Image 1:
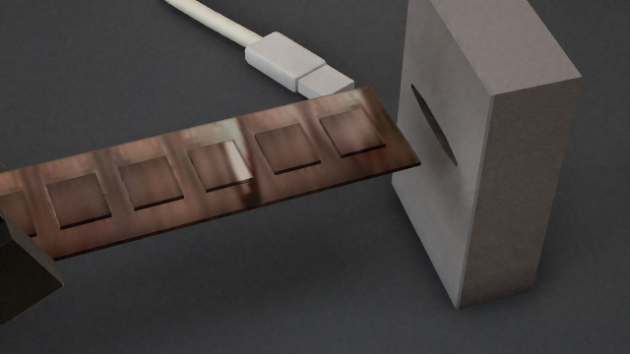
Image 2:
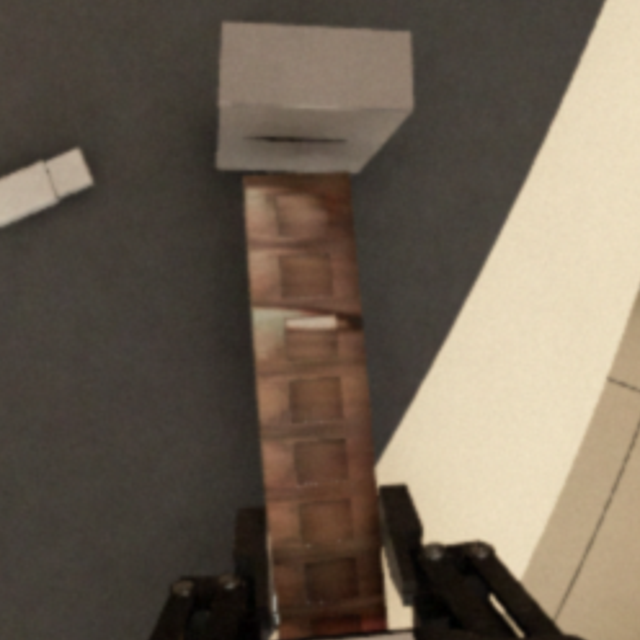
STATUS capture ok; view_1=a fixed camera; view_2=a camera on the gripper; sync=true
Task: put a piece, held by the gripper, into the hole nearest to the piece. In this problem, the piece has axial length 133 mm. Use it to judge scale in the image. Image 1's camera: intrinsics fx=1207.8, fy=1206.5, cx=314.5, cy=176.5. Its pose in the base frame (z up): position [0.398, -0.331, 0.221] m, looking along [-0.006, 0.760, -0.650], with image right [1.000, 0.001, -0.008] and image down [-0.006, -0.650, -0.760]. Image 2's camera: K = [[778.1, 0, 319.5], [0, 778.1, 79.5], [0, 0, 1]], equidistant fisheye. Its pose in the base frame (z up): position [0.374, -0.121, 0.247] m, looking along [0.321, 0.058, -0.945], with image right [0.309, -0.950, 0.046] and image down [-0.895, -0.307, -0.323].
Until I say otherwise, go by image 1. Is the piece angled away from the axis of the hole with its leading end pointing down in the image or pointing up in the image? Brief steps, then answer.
Leading end at (394, 123)
50 mm back along its center line: (188, 175)
If it were straight, that would be at (183, 168)
The difference has a component of 8.1 px down in the image
At about 4.54 px/mm, that's 8.1 / 4.54 = 1.8 mm
Its back end leans asin(1.8 / 50) = 2° that way, so its leading end points up in the image
Answer: Up
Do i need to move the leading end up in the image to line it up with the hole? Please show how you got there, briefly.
Leading end at (394, 123), hole at (433, 124)
Gap along the axis ≈ 9.8 mm
Pushed straight in, it lands at (434, 115)
Its miss has a component of 8.1 px up in the image
Scale that way ≈ 4.27 px/mm
Offset = 8.1 / 4.27 = 1.9 mm
Answer: No
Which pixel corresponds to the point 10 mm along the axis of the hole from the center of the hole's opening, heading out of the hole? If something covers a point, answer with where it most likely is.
(393, 132)
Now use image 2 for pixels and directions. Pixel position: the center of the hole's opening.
(296, 139)
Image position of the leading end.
(296, 173)
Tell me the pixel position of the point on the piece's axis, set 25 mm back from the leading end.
(303, 268)
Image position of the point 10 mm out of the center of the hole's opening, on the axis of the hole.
(295, 176)
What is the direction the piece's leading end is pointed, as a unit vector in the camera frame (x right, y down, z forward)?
[-0.08, -0.94, 0.34]
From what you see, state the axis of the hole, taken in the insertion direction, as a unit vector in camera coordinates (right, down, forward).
[0.00, -0.95, 0.32]
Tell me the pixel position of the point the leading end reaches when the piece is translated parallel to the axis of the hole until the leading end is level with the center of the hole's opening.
(296, 137)
